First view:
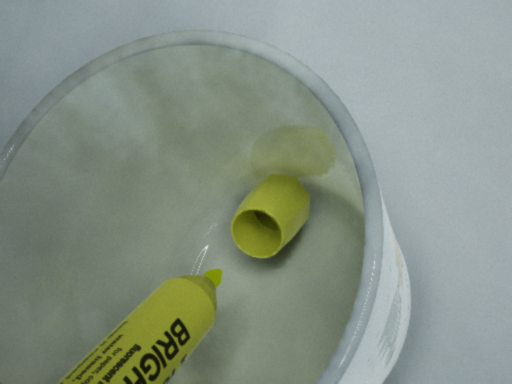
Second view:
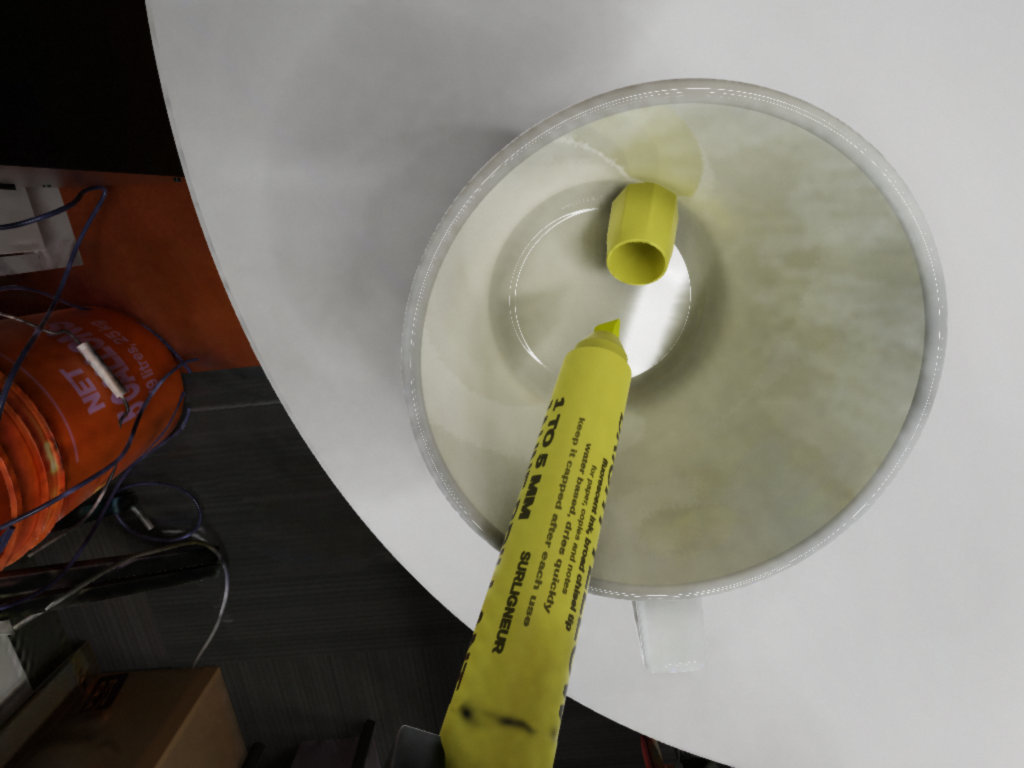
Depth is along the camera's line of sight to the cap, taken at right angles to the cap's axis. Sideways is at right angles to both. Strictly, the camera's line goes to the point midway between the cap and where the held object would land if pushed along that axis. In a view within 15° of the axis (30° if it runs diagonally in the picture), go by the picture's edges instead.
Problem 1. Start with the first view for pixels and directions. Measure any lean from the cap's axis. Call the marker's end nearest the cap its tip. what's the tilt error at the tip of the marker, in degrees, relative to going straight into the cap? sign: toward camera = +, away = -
+2°
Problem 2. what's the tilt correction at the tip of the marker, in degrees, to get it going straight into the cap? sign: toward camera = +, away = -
-2°
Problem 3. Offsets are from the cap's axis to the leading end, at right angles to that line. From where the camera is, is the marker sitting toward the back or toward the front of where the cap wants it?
back
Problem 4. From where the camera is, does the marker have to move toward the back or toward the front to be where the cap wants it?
front
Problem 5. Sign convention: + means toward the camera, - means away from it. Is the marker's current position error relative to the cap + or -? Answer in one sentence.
The error is -.
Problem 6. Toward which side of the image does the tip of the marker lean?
Right
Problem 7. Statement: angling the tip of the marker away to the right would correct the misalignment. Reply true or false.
false
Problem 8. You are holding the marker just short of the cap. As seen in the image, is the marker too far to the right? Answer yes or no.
No
